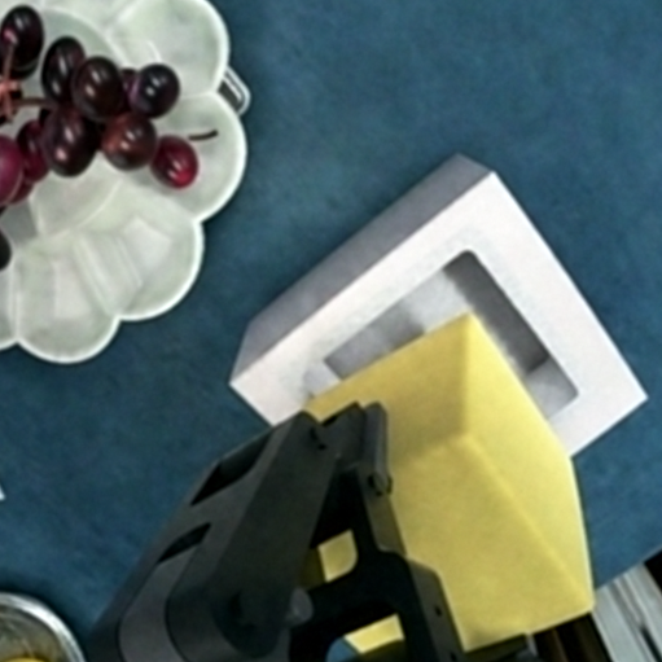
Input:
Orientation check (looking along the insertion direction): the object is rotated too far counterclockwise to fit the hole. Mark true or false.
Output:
False
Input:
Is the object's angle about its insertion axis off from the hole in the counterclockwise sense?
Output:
No.
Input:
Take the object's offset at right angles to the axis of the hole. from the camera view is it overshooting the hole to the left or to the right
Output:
to the left
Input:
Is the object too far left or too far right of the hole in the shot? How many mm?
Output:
Left, 8.1 mm
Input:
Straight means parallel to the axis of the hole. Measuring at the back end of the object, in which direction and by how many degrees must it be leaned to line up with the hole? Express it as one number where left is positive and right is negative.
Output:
-13.5°
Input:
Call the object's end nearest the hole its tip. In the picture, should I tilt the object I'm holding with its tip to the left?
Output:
Yes
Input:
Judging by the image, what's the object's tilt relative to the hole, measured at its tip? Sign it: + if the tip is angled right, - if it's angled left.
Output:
13.5°
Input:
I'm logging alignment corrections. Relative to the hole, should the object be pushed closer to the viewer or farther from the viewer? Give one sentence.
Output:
It should be pushed closer to the viewer.
